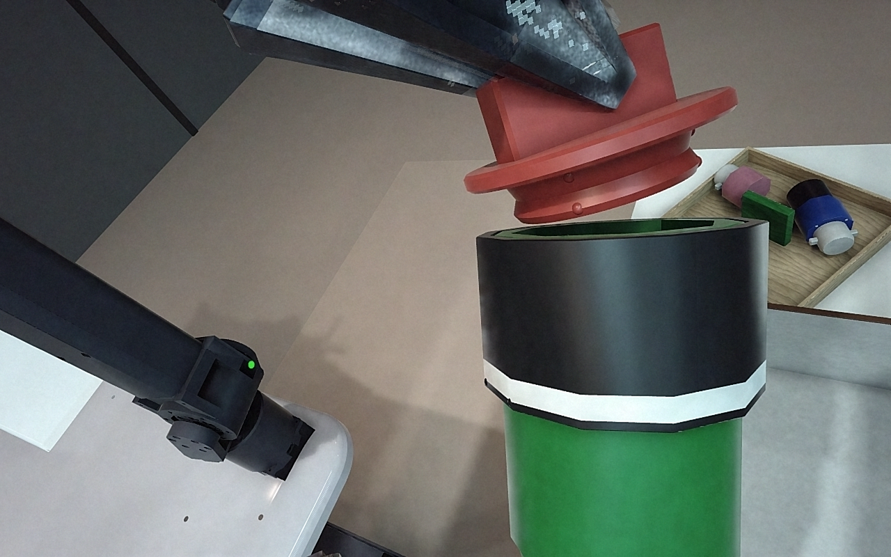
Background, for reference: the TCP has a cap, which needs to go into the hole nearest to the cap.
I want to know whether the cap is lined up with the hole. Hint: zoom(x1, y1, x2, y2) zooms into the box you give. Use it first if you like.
zoom(440, 10, 830, 400)
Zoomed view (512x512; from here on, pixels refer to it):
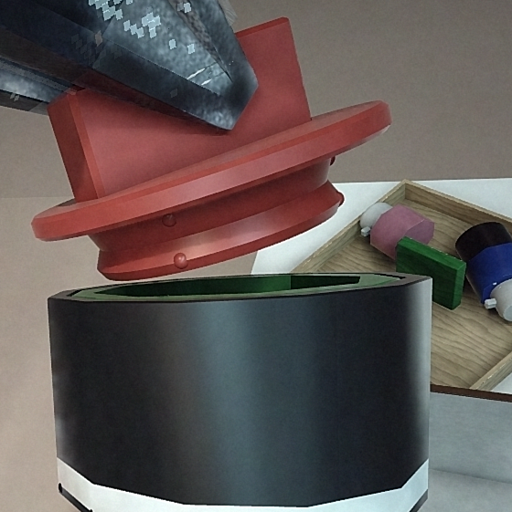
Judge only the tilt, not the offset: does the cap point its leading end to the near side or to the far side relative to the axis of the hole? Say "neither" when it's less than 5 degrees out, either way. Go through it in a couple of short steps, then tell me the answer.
If it were straight, the cap would be seen about 90° from end-on
It's seen about 81° from end-on
Its tail end leans 90 - 81 = 9° to the near side, so its leading end points to the far side
Answer: Far side
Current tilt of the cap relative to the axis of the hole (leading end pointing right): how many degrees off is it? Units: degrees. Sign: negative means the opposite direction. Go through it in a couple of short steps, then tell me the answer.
Leading end at (214, 241)
20 mm back along its center line: (183, 126)
If it were straight, that would be at (211, 121)
The difference has a component of 27.7 px left
At about 6.25 px/mm, that's 27.7 / 6.25 = 4.4 mm
Its tail end leans asin(4.4 / 20) = 13° that way, so its leading end points right
Answer: 13
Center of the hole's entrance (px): (224, 284)
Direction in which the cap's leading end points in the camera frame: [0.33, 0.92, 0.22]
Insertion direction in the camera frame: [0.07, 0.99, 0.14]
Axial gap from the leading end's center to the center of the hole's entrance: 7.6 mm
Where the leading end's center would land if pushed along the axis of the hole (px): (215, 285)
